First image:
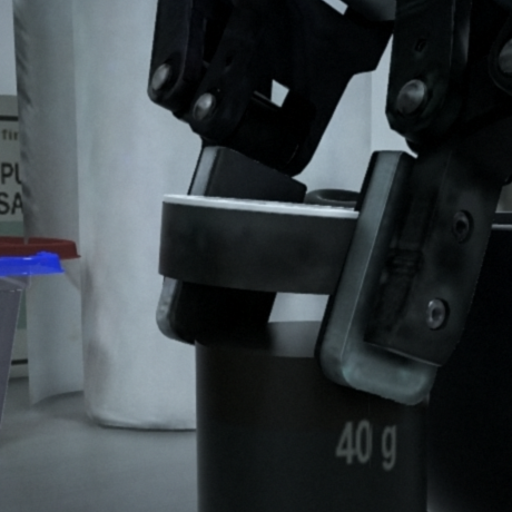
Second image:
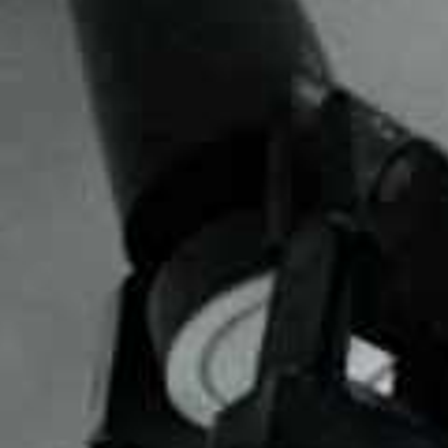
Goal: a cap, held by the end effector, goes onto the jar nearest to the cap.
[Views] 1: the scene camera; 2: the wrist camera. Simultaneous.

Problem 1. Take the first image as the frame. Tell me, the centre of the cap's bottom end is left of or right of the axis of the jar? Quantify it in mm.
left, 5.9 mm
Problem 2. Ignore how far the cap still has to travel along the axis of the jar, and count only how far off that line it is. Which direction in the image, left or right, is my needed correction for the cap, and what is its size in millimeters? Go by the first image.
Right, 5.9 mm
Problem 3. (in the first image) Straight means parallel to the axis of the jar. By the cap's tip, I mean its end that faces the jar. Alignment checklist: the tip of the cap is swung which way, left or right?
left
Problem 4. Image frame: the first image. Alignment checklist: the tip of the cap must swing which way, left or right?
right
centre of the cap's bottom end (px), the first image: (278, 280)
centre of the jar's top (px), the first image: (313, 335)
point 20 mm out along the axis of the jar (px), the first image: (313, 220)
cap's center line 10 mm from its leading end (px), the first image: (283, 221)
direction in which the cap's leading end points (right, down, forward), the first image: [-0.08, 0.99, 0.11]
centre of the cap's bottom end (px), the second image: (282, 288)
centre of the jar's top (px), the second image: (254, 219)
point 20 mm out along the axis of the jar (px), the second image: (290, 325)
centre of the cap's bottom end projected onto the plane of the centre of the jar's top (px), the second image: (265, 239)
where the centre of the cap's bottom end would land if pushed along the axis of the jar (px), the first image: (279, 336)
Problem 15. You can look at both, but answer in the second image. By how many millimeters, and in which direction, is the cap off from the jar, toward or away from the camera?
5.9 mm away from the camera
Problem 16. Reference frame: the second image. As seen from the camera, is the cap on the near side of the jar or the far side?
far
